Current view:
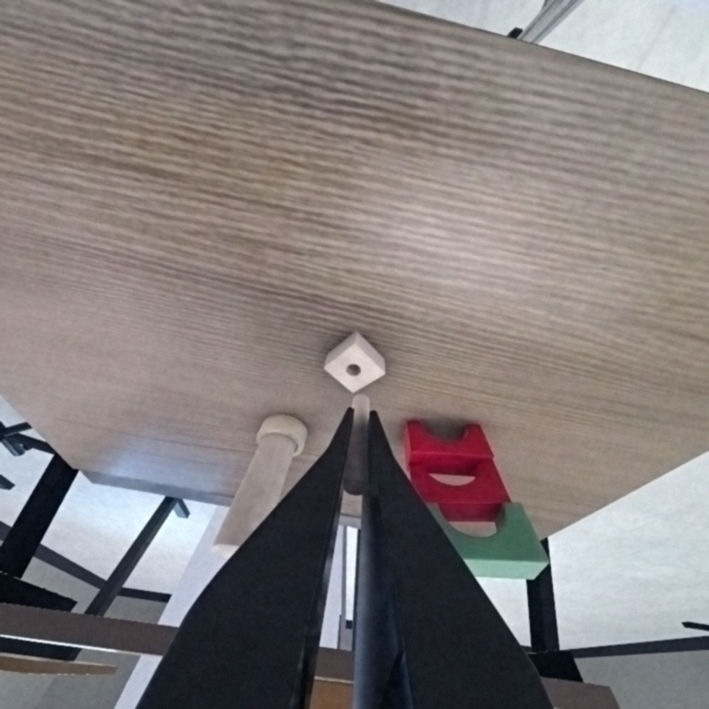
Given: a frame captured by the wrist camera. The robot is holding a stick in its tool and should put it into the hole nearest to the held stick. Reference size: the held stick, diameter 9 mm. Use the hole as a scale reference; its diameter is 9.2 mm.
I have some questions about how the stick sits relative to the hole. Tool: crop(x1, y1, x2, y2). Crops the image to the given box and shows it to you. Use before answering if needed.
crop(290, 340, 420, 470)
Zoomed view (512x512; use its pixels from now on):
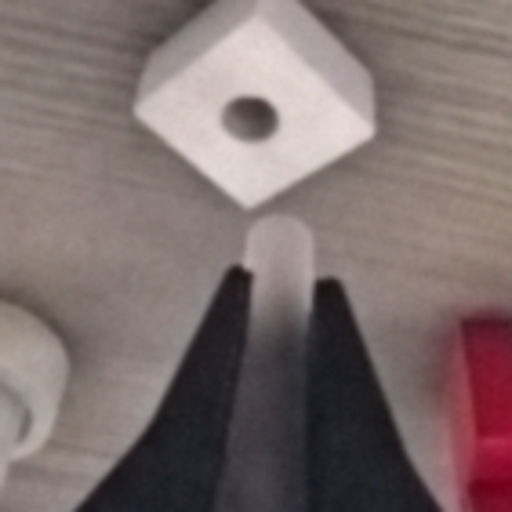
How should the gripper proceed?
Swing the stick's back end 8° to the far side, pivoting on its leading end. Move the stick 6.4 mm left and 2.4 mm to the far side. Then guide it straight in.
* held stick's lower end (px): (280, 239)
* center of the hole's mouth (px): (249, 121)
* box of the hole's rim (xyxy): [220, 98, 278, 143]
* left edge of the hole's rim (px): (220, 118)
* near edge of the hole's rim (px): (251, 98)
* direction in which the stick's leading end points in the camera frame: [0.07, -0.45, 0.89]
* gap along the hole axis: 28.0 mm
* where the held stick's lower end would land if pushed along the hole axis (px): (289, 114)
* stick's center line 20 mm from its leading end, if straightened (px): (272, 362)
